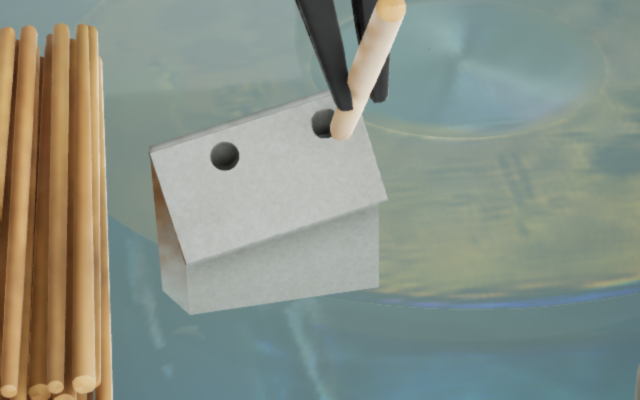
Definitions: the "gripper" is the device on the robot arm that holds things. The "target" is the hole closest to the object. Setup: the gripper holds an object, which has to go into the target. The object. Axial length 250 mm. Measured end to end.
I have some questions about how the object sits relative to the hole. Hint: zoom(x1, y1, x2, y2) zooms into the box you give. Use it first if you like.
zoom(280, 70, 380, 170)
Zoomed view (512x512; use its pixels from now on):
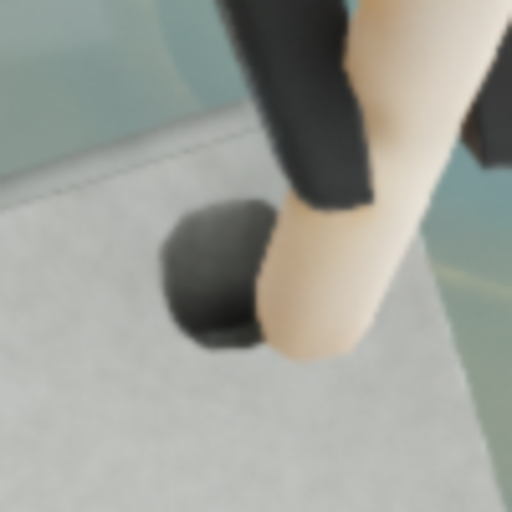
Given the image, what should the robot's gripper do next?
Swing the object's tail end 4 degrees to the right and 9 degrees toward the bottom of the picture, pivoting on its leading end. Move the object 3 mm to the left. Then push it straight in.
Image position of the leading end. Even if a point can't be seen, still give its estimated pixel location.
(311, 306)
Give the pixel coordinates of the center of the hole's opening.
(235, 275)
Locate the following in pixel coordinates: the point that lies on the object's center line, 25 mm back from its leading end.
(326, 271)
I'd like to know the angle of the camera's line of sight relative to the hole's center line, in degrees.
7 degrees
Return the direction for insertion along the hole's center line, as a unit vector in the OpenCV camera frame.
[-0.09, -0.12, 0.99]
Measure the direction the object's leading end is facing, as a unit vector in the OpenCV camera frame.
[-0.02, 0.04, 1.00]
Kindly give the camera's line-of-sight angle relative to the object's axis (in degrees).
5 degrees
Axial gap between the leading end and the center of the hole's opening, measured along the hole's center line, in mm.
Unclear from nearly end-on: probably 0 to 37 mm. A side view would settle it.
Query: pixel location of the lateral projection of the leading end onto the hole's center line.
(260, 294)
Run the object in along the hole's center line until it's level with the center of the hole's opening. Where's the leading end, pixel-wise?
(285, 286)
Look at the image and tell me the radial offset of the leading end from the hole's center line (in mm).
3 mm
